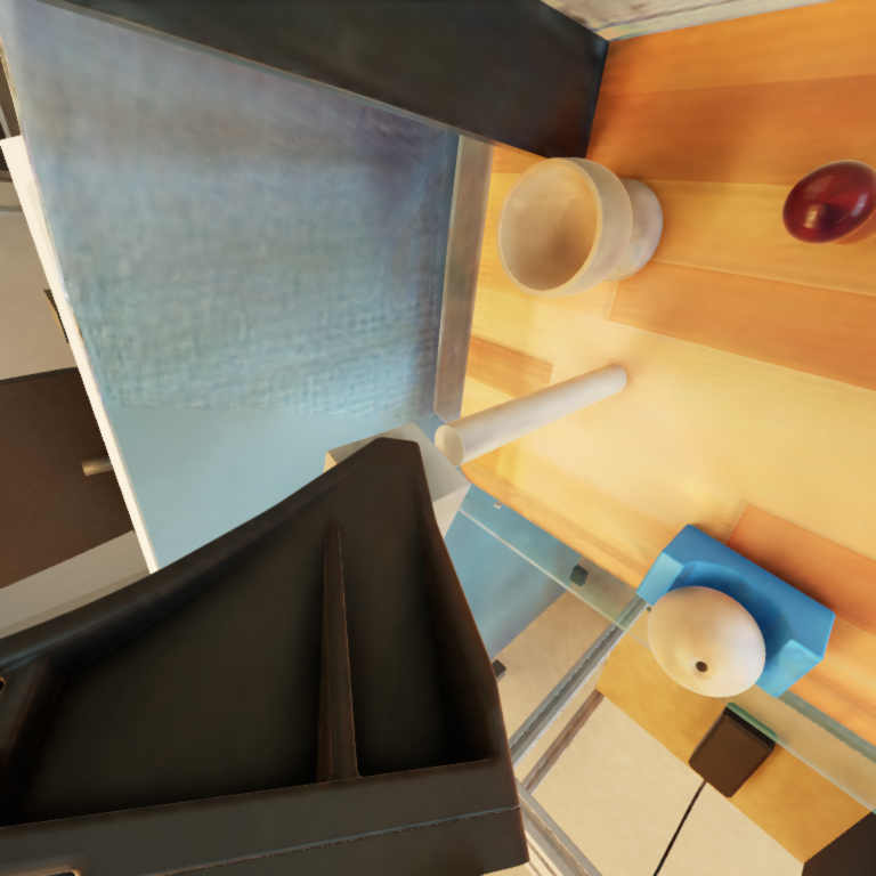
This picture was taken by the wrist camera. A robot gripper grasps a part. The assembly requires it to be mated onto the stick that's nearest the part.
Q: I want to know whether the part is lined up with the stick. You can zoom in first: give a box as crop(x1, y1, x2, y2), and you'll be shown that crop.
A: crop(350, 410, 520, 580)
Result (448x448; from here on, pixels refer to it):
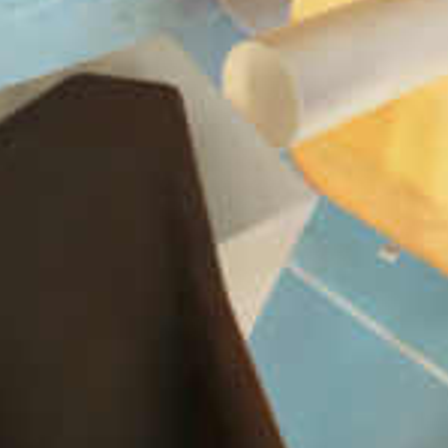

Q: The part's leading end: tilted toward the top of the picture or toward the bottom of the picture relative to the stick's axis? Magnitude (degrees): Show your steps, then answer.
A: Leading end at (207, 191)
10 mm back along its center line: (141, 220)
If it were straight, that would be at (142, 221)
The difference has a component of 1.0 px toward the top of the picture
At about 8.78 px/mm, that's 1.0 / 8.78 = 0.1 mm
Its rear end leans asin(0.1 / 10) = 1° that way, so its leading end points toward the bottom of the picture
Answer: 1° down

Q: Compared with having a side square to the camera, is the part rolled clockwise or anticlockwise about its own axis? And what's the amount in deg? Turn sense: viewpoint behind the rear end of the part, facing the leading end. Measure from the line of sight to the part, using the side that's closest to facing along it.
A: 28° anticlockwise

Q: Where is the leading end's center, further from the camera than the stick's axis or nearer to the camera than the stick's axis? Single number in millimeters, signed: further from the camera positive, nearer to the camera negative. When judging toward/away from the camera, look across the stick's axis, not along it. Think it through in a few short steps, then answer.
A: Leading end at (207, 191), stick at (259, 96)
Gap along the axis ≈ 14.9 mm
Pushed straight on, it lands at (294, 150)
Its miss has a component of 9.8 px nearer to the camera
Scale that way ≈ 4.94 px/mm
Offset = 9.8 / 4.94 = 2.0 mm
Answer: -2.0

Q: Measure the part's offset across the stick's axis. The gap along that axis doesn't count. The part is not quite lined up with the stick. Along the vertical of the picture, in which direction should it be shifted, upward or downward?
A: Upward

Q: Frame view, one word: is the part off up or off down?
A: down

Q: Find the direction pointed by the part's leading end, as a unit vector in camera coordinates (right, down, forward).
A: [0.74, -0.28, 0.62]

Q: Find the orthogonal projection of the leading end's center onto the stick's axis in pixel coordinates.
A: (171, 133)
